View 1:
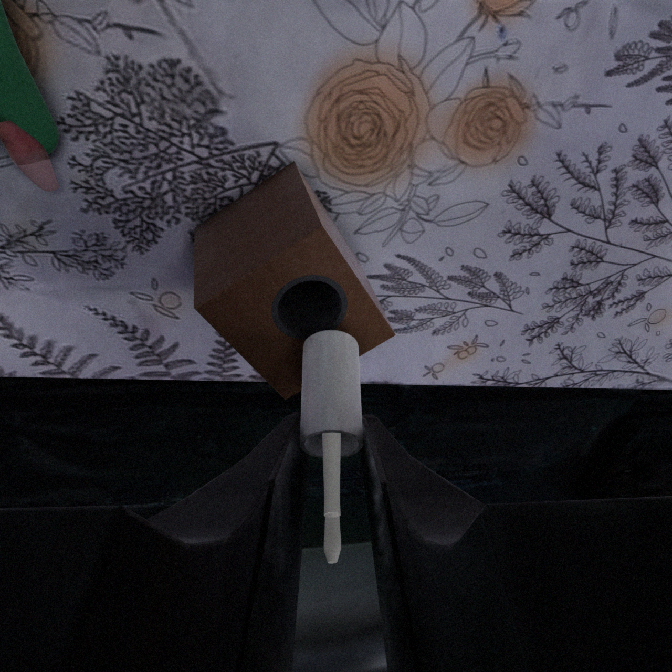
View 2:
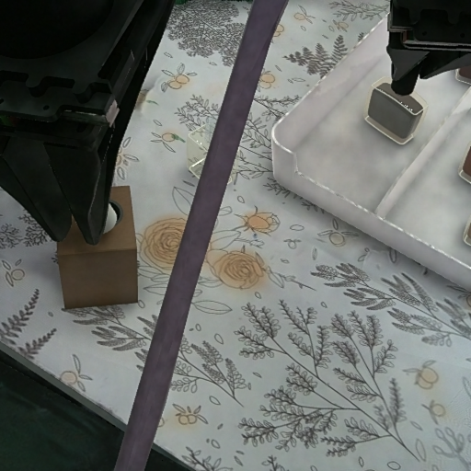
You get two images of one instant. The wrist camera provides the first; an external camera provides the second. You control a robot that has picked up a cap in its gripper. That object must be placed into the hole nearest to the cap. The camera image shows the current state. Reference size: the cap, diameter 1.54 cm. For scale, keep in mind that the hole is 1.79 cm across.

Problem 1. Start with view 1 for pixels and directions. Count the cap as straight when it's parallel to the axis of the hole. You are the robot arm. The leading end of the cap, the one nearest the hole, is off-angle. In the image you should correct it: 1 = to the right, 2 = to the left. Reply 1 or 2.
2
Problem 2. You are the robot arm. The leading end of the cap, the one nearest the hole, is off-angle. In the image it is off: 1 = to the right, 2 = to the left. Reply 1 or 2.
1
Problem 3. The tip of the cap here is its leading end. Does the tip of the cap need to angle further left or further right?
Further left
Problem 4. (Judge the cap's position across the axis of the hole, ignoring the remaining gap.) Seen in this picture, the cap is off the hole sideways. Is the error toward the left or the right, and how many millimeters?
Toward the right, 2.4 mm
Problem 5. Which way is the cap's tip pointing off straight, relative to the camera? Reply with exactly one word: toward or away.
toward
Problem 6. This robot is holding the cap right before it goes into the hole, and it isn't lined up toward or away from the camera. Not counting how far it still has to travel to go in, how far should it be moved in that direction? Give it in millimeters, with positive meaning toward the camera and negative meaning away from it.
+9.9 mm
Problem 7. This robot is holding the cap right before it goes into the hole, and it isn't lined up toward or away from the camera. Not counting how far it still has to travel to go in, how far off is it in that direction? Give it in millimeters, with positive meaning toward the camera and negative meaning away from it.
-9.9 mm
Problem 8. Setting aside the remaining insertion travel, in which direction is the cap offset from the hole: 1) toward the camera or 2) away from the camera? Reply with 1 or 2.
2
